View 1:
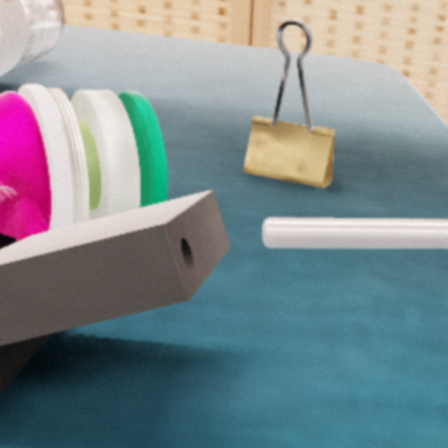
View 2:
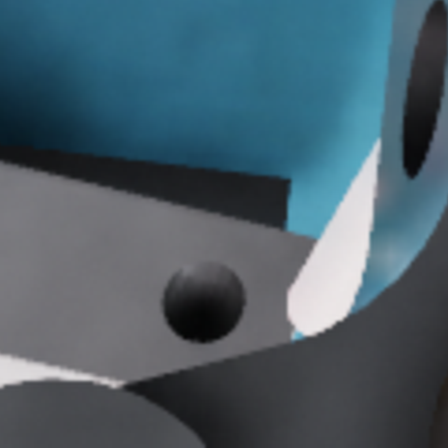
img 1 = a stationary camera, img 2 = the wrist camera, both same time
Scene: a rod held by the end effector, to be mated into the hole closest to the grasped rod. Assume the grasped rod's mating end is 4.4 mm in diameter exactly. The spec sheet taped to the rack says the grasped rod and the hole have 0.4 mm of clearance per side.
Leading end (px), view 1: (264, 232)
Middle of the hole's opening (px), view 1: (187, 254)
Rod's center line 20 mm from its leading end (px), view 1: (402, 233)
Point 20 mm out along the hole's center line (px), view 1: (310, 224)
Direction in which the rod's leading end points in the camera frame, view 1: [-1.00, -0.02, 0.08]
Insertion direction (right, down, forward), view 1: [-0.97, 0.23, 0.08]
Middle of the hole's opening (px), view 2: (203, 301)
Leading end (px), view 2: (319, 309)
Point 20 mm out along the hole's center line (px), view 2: (224, 238)
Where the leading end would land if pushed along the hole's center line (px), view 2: (300, 349)
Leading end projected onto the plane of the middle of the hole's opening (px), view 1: (174, 254)
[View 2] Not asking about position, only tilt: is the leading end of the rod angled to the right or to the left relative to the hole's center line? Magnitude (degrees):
Left, 7°
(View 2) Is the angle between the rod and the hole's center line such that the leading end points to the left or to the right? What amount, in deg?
Left, 7°
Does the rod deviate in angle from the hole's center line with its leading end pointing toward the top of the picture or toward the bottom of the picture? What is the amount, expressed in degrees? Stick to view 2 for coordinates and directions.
Down, 12°
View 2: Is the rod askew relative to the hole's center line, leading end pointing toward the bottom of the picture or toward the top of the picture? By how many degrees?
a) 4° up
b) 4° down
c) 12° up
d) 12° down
d
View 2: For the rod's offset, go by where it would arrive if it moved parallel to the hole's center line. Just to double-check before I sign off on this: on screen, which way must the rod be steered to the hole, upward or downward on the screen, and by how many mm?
Upward, 3 mm
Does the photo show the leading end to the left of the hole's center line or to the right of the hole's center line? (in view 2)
Right
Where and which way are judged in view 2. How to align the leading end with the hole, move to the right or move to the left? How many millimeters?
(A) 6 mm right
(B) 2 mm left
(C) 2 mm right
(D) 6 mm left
D
